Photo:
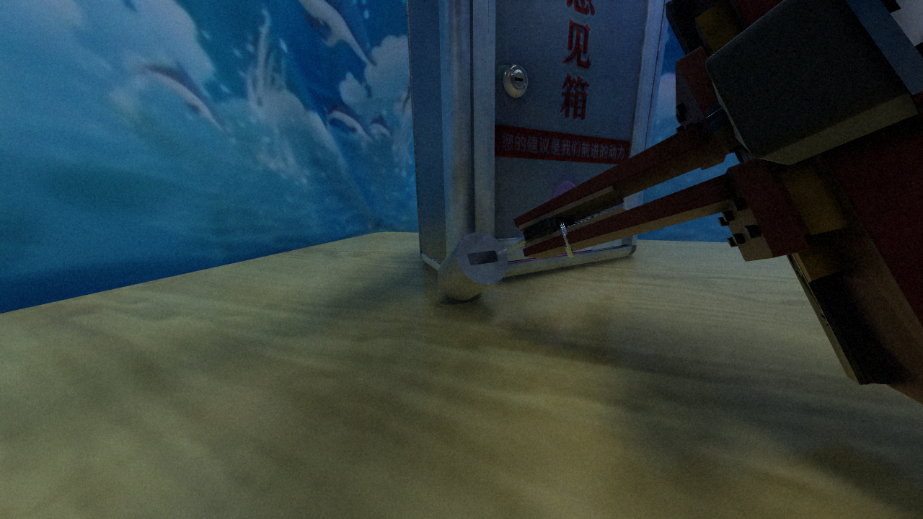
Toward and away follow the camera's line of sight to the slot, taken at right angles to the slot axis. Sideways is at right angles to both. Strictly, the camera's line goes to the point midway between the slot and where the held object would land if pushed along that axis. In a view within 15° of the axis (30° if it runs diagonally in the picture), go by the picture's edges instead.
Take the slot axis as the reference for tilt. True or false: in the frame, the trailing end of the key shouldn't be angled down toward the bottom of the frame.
True
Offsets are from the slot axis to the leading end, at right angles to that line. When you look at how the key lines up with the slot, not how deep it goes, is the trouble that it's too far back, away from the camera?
Yes
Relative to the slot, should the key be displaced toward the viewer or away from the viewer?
Toward the viewer
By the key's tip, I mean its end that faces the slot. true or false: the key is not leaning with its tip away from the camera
true
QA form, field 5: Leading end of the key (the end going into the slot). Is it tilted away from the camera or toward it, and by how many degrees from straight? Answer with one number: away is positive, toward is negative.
-9.0°
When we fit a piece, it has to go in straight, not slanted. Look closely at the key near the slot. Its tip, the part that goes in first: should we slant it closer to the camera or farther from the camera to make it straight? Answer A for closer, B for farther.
B
